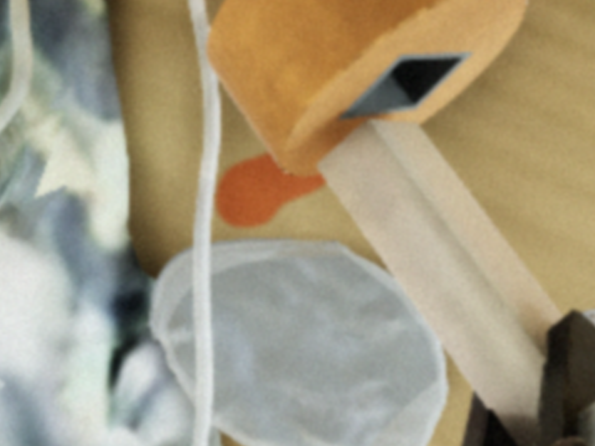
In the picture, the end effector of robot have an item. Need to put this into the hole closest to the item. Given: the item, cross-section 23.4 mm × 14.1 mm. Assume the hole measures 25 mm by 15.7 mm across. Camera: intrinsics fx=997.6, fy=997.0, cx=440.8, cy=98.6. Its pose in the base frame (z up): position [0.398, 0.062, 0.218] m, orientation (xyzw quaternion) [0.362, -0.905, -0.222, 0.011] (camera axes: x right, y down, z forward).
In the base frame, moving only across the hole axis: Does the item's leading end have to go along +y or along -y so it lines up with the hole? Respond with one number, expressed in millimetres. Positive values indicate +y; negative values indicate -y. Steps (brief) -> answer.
Move right ≈ 13.2 mm, along [-0.22, -0.89, -0.40]
Move to the far side ≈ 0.8 mm, along [-0.42, 0.46, -0.78]
y: 13.2 × -0.89 + 0.8 × 0.46 = -11.4 mm
Final answer: -11.4

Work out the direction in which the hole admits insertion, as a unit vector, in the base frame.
[0.88, 0.00, -0.47]

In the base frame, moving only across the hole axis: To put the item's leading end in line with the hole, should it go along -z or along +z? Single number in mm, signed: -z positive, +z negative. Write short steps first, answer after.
Move right ≈ 13.2 mm, along [-0.22, -0.89, -0.40]
Move to the far side ≈ 0.8 mm, along [-0.42, 0.46, -0.78]
z: 13.2 × -0.4 + 0.8 × -0.78 = -5.9 mm
Final answer: 5.9

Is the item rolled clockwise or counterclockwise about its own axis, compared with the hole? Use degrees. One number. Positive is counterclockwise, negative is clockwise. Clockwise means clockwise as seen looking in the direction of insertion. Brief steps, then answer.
Across its leading end, its midline runs from (342, 164) to (393, 119)
Matched to the hole, that would run from (345, 164) to (390, 119)
So it's rolled about 9° clockwise
Final answer: -9

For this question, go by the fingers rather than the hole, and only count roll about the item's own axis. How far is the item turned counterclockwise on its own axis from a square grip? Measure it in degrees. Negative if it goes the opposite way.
-8

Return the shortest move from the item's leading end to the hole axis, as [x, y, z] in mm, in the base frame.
[-3.2, -11.4, -5.9]

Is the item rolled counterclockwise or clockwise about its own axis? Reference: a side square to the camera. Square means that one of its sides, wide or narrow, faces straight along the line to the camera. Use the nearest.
counterclockwise

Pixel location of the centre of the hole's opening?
(408, 84)

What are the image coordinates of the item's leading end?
(367, 142)

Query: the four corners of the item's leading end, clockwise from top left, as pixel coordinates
(314, 165), (367, 116), (416, 121), (368, 164)

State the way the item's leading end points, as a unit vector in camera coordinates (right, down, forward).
[-0.59, -0.76, 0.27]

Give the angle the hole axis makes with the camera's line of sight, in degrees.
73 degrees

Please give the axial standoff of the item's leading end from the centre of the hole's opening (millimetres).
4.8 mm

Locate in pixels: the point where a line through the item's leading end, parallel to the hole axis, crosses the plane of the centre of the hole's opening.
(354, 123)

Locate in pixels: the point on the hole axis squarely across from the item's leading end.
(422, 103)
